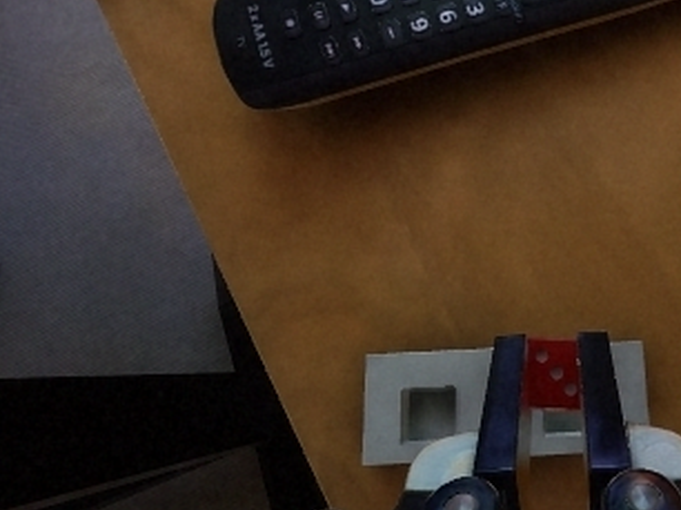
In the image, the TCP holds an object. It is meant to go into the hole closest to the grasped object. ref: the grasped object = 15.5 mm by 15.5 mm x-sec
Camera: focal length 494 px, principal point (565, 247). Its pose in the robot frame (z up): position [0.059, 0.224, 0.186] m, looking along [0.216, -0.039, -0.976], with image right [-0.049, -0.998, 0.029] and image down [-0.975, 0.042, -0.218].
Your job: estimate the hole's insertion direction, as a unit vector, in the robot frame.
[0.00, 0.00, -1.00]

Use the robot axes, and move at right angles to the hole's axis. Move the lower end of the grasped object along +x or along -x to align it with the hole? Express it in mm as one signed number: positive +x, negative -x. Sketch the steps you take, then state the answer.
Move right ≈ 3.9 mm, along [-0.05, -1.00, 0.00]
Move down in the image ≈ 10.3 mm, along [-1.00, 0.05, 0.00]
x: 3.9 × -0.05 + 10.3 × -1.0 = -10.5 mm
Answer: -10.5

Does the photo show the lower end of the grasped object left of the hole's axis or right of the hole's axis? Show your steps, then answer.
Leading end at (558, 379), hole at (569, 407)
Gap along the axis ≈ 35.3 mm
Pushed straight in, it lands at (556, 374)
Its miss has a component of 12.1 px left
Scale that way ≈ 3.11 px/mm
Offset = 12.1 / 3.11 = 3.9 mm
Answer: Left

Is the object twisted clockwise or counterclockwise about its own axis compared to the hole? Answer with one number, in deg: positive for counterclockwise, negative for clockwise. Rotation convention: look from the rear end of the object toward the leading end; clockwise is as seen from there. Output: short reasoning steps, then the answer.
Across its leading end, its midline runs from (528, 377) to (589, 380)
Matched to the hole, that would run from (528, 381) to (589, 377)
So it's rolled about 6° clockwise
Answer: -6

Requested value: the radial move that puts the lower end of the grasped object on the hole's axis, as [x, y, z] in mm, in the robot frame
[-10.4, -3.4, 0.0]

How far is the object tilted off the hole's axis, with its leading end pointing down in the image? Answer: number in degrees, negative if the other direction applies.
9

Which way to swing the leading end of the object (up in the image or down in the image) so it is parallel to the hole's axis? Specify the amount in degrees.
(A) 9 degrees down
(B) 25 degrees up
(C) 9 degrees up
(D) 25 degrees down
C

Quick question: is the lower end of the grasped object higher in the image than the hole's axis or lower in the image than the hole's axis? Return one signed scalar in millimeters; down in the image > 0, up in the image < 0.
-10.3

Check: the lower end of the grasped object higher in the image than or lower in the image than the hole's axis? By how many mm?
Higher, 10.3 mm

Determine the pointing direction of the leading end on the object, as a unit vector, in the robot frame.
[-0.15, -0.04, -0.99]

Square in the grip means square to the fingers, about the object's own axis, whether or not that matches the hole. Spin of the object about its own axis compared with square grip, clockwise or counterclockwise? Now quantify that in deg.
Clockwise, 6 degrees

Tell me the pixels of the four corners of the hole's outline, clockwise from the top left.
(540, 381), (594, 378), (597, 434), (543, 438)

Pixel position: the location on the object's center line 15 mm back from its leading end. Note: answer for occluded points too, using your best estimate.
(556, 371)

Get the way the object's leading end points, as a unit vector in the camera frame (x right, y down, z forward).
[0.02, 0.36, 0.93]

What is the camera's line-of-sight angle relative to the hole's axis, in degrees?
6 degrees

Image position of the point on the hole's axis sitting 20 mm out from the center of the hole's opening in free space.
(571, 414)

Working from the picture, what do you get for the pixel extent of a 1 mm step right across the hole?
3.1
